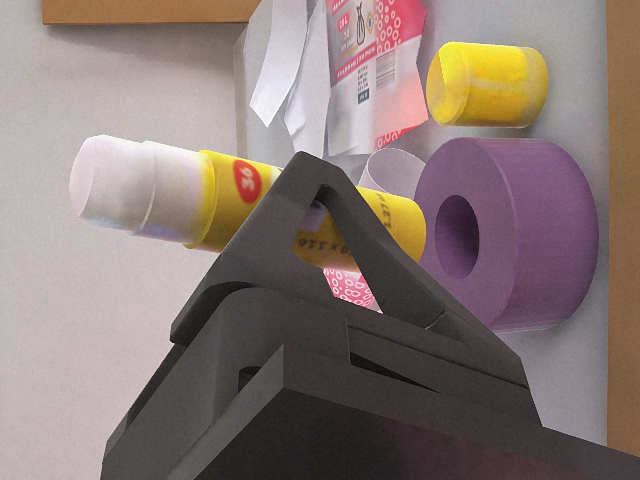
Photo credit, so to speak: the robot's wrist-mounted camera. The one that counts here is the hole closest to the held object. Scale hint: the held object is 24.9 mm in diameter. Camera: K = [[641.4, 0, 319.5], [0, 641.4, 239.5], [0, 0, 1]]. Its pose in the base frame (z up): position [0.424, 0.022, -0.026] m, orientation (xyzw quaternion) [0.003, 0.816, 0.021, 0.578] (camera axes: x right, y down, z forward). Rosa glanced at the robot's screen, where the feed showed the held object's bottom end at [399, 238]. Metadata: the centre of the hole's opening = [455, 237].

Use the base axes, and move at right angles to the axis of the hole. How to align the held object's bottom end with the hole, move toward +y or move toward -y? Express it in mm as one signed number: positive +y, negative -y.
0

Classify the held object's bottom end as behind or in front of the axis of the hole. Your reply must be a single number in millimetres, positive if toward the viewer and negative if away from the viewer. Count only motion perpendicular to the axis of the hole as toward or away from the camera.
-2

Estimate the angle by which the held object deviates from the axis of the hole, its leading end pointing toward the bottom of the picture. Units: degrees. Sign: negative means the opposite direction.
+10

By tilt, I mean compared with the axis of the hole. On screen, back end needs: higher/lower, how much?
Lower, 10°

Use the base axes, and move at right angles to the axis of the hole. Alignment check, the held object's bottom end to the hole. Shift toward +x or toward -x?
-x

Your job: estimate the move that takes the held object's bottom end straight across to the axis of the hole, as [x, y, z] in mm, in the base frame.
[-2.1, 0.4, 0.0]

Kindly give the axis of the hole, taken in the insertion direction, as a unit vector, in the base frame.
[0.00, 0.00, -1.00]

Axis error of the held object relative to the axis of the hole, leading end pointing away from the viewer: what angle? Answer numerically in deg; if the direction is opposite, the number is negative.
+16

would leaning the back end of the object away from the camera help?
yes

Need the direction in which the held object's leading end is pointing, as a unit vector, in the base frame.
[0.26, 0.18, -0.95]
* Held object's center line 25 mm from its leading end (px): [334, 225]
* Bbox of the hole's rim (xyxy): [434, 194, 479, 279]
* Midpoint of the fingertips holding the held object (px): [299, 195]
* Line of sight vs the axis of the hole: 59°
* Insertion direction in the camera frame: [0.94, -0.04, 0.33]
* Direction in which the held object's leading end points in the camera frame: [0.81, 0.14, 0.56]
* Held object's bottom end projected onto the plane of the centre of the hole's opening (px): [452, 235]
